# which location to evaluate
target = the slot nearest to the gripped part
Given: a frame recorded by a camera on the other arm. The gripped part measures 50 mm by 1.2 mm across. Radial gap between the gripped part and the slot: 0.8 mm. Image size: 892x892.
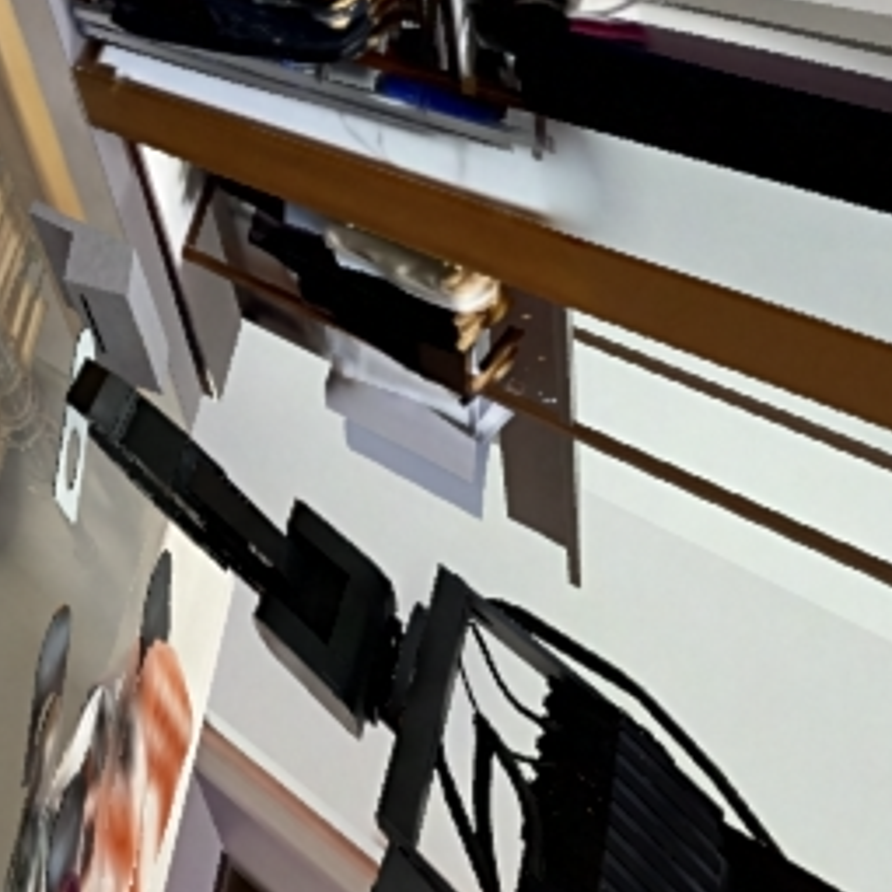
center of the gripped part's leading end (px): (89, 331)
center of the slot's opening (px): (93, 324)
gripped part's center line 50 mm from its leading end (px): (75, 427)
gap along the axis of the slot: 2.4 mm
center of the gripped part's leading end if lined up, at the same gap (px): (92, 328)
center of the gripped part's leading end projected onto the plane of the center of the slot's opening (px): (90, 327)
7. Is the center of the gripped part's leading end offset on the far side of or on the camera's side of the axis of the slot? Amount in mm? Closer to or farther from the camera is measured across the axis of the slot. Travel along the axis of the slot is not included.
Unclear from this view: somewhere between 1.0 mm to the camera's side and 19.0 mm to the far side. A closer look or another angle would help.
